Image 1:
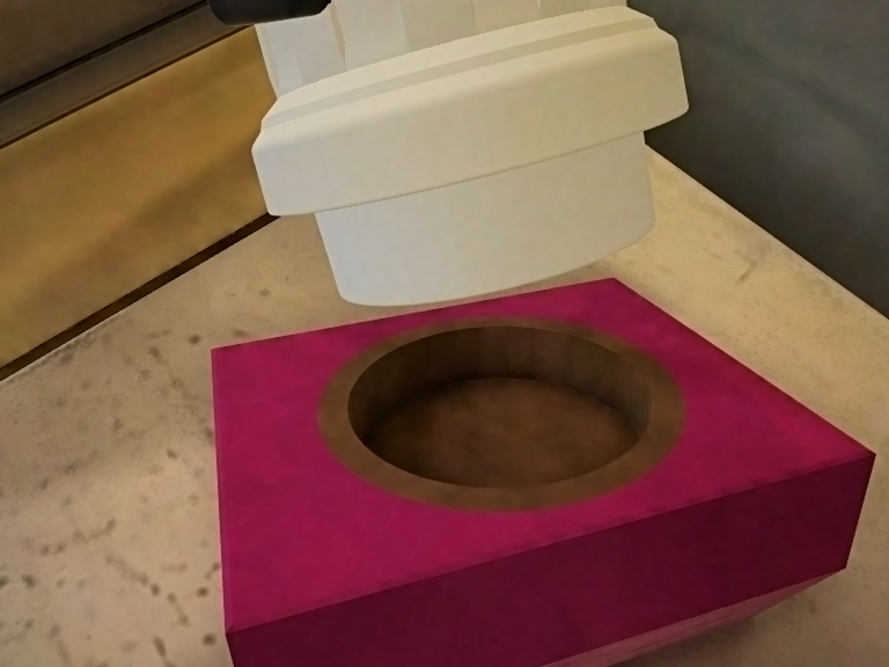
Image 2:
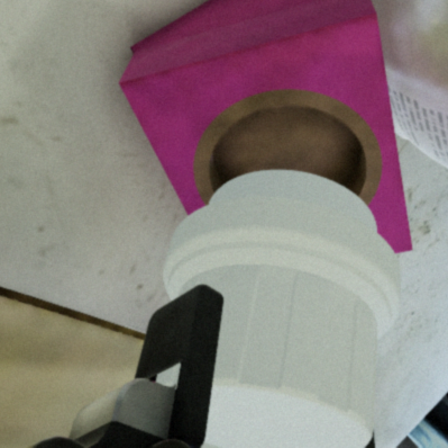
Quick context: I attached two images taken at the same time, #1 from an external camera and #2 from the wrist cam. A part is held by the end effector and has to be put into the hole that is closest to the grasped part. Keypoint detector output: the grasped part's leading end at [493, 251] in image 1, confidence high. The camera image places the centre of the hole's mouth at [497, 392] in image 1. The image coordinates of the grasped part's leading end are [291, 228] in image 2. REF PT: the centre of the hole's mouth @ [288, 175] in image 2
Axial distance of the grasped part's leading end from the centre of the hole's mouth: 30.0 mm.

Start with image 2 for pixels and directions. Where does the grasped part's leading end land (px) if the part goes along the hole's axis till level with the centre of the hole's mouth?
[288, 176]

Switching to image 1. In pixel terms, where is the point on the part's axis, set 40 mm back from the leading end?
[440, 20]

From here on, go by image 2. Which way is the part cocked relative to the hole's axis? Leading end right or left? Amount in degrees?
right, 10°

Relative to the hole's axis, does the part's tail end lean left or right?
left

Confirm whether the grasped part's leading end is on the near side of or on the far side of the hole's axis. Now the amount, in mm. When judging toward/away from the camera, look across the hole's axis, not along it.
far side, 0.3 mm

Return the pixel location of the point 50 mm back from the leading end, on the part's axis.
[267, 372]

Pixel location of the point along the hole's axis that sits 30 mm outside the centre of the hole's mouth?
[290, 227]

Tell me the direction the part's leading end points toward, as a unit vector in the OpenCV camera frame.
[0.13, -0.76, 0.63]

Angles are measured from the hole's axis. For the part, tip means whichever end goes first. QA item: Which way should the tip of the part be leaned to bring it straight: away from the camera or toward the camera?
The tip should be leaned 10° away from the camera.

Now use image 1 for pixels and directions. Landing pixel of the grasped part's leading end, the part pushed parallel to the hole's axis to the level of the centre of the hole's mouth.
[496, 392]

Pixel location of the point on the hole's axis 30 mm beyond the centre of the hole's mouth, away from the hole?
[494, 251]

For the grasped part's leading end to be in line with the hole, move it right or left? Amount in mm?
right, 0.3 mm
